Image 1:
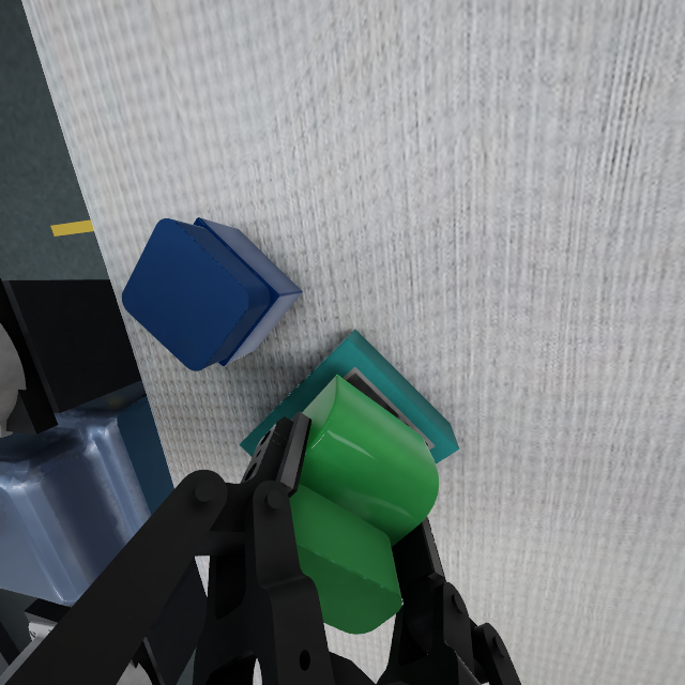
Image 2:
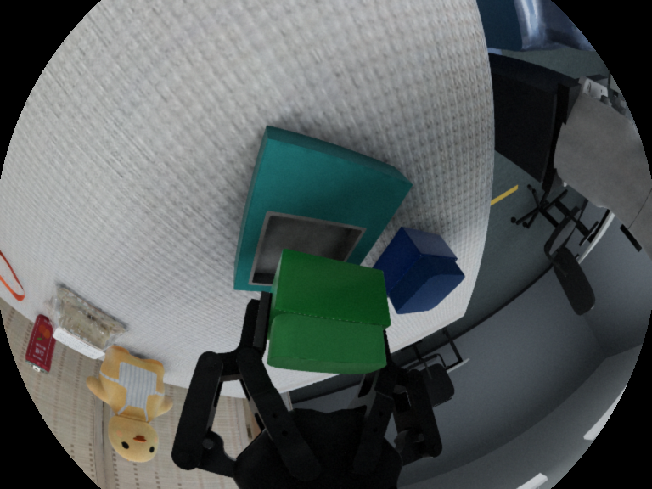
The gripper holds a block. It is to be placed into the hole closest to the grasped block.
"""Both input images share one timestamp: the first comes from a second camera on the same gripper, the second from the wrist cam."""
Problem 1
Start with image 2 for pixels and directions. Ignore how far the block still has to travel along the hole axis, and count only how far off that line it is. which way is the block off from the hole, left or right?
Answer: right

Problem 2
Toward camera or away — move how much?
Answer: 8.7 mm toward the camera.

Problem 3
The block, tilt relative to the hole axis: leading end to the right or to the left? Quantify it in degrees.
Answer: 15° right

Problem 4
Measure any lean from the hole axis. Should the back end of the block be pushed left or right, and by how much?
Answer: Right, 15°

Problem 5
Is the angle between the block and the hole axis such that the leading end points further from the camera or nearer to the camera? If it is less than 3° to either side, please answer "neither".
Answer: neither

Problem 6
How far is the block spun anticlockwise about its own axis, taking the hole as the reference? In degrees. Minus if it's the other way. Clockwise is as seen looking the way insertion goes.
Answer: 4

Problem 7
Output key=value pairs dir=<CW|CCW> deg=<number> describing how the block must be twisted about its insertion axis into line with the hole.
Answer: dir=CW deg=4
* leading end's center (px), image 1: (344, 445)
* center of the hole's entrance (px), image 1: (355, 437)
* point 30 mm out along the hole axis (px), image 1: (347, 471)
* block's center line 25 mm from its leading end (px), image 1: (347, 483)
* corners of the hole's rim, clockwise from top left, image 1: (290, 430), (354, 371), (429, 445), (356, 493)
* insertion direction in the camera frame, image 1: [0.21, -0.25, 0.94]
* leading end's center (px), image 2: (319, 287)
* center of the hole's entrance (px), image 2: (304, 258)
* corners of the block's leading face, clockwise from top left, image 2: (283, 247), (383, 270), (344, 313), (267, 299)
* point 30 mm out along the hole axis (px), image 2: (312, 292)
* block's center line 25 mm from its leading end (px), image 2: (319, 321)
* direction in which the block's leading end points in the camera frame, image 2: [0.00, -0.73, 0.68]
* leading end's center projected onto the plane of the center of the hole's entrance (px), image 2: (313, 263)
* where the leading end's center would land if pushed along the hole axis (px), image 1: (351, 423)
